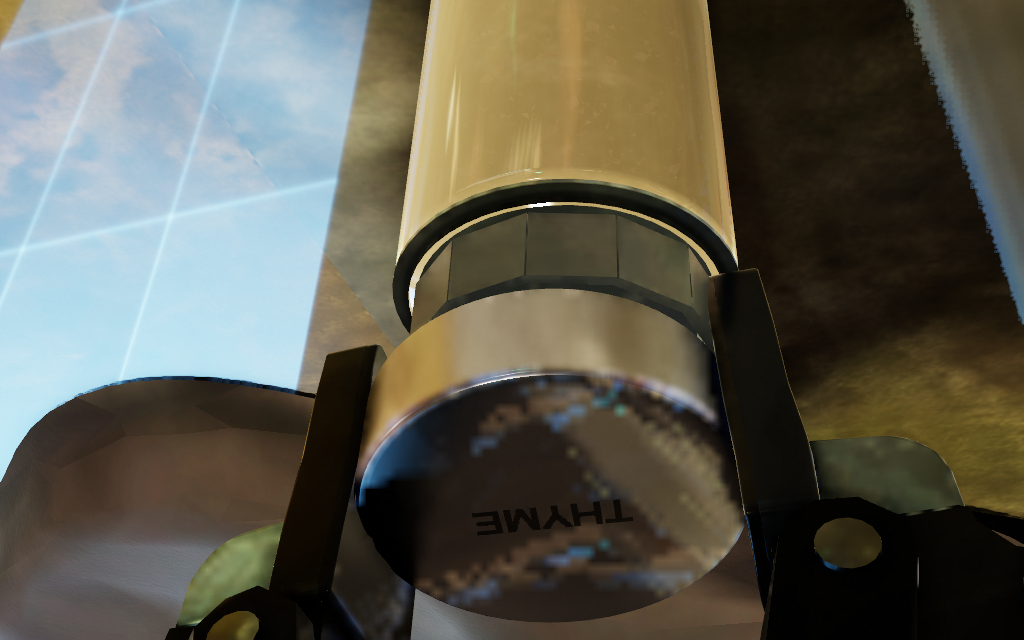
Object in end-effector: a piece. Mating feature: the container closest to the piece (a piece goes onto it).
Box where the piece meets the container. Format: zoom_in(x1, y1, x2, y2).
zoom_in(290, 70, 860, 640)
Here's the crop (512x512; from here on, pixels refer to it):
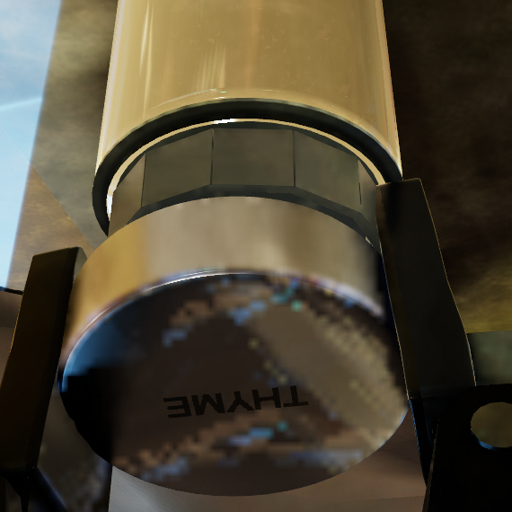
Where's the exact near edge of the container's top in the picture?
(248, 182)
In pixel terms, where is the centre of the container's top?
(246, 270)
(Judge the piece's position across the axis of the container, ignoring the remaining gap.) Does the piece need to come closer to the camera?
Yes.
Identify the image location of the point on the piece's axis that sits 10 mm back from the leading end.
(235, 382)
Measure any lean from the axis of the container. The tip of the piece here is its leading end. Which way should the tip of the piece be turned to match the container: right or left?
Right
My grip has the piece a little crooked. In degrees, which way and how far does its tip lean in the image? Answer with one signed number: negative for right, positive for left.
2°
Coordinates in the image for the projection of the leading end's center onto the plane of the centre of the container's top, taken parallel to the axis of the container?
(234, 283)
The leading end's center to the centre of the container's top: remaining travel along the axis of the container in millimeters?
6.2 mm
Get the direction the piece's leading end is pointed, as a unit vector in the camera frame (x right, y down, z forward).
[0.01, -0.65, 0.76]
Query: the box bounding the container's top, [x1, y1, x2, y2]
[107, 183, 388, 338]
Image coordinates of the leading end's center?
(233, 323)
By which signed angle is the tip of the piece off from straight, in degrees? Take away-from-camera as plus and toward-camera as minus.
+13°
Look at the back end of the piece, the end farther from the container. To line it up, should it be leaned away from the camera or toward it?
Away
